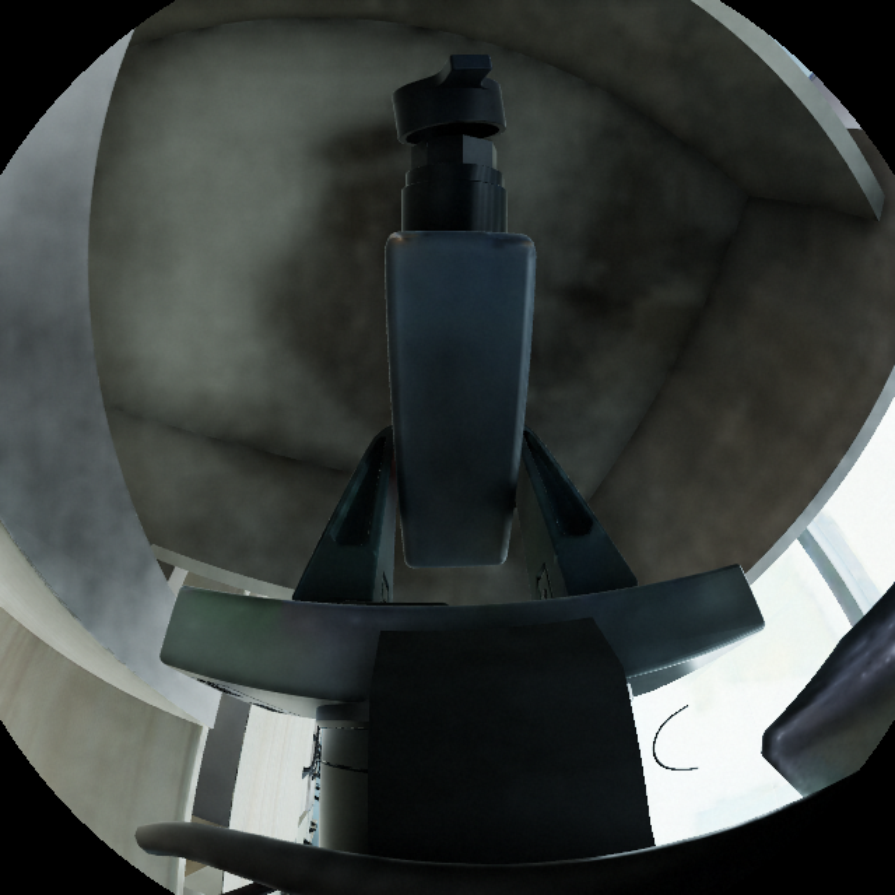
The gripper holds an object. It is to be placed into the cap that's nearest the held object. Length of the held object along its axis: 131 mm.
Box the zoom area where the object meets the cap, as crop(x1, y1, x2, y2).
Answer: crop(310, 80, 670, 440)
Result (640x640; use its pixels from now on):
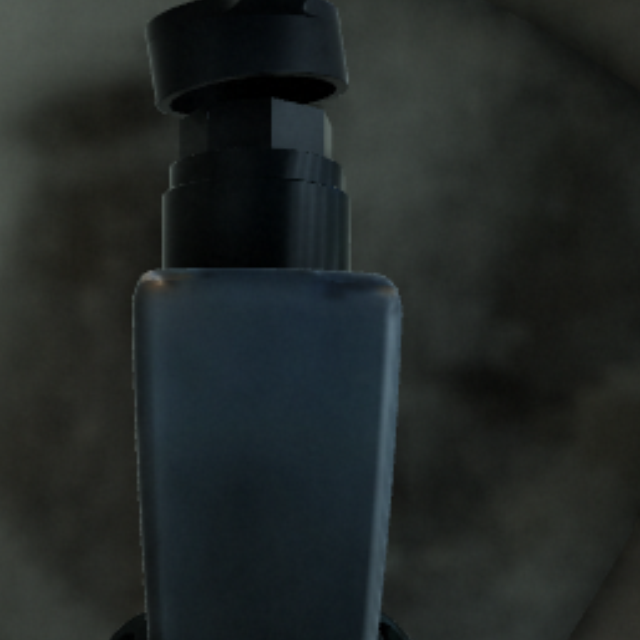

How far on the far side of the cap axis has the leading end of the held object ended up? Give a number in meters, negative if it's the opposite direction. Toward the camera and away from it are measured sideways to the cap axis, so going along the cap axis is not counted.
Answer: 0.0040

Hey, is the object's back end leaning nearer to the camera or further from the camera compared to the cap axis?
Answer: nearer

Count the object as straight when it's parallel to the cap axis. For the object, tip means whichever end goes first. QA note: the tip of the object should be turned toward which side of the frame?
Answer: Left

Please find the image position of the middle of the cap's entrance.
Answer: (253, 96)

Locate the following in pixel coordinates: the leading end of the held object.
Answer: (257, 121)

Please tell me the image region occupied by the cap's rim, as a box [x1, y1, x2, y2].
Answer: [170, 75, 337, 115]

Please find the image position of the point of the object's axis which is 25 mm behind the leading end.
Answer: (256, 257)

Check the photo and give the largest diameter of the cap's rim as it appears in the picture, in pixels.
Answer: 168

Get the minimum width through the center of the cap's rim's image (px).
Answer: 35

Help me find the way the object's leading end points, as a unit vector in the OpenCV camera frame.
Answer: [0.00, -0.88, -0.48]

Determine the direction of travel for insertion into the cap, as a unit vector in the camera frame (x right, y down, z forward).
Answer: [-0.12, -0.81, -0.58]

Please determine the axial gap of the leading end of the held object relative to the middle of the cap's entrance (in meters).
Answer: 0.0038

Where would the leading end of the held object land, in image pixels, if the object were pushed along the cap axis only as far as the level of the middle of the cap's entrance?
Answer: (254, 101)

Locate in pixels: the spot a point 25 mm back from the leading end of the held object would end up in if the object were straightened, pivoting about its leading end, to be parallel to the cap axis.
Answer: (275, 257)
